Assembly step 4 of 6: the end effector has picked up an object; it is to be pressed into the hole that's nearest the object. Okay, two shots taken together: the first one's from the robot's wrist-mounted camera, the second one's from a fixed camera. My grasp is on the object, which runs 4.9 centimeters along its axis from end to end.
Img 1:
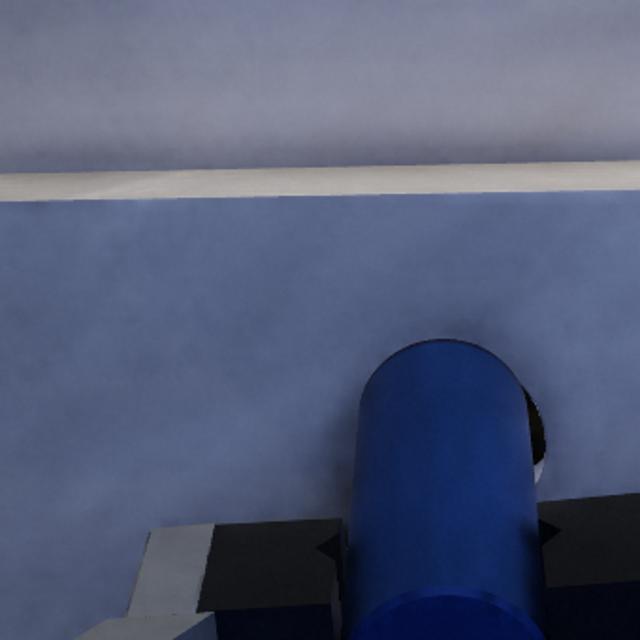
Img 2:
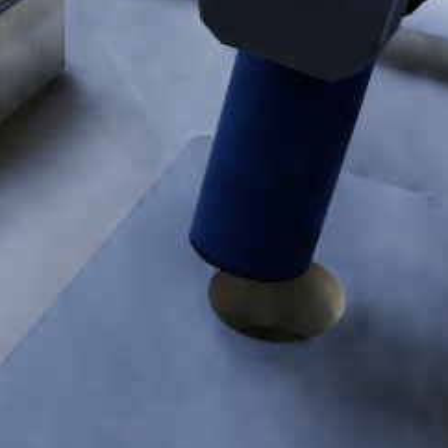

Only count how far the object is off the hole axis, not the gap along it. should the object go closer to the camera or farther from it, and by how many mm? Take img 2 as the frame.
closer to the camera, 1.4 mm
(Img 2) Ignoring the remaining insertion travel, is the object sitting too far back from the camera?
Yes.
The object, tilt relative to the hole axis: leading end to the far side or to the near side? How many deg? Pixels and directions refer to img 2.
10 degrees to the near side
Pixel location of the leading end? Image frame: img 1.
(443, 415)
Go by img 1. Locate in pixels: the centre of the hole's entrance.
(455, 441)
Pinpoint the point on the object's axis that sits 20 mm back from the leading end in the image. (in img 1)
(444, 509)
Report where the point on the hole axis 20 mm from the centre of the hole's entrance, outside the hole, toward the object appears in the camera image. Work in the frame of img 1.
(409, 514)
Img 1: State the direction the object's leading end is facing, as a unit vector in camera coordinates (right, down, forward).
[-0.03, -0.32, 0.95]
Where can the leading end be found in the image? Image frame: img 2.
(249, 250)
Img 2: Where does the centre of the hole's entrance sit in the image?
(277, 294)
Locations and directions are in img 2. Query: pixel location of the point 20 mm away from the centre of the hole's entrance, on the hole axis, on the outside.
(294, 165)
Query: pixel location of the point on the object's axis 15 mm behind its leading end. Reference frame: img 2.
(280, 144)
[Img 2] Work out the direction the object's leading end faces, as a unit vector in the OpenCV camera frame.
[-0.30, 0.88, 0.37]
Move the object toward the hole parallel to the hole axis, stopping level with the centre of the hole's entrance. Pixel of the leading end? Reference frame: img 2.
(245, 283)
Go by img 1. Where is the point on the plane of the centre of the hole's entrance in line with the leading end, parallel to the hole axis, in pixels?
(455, 398)
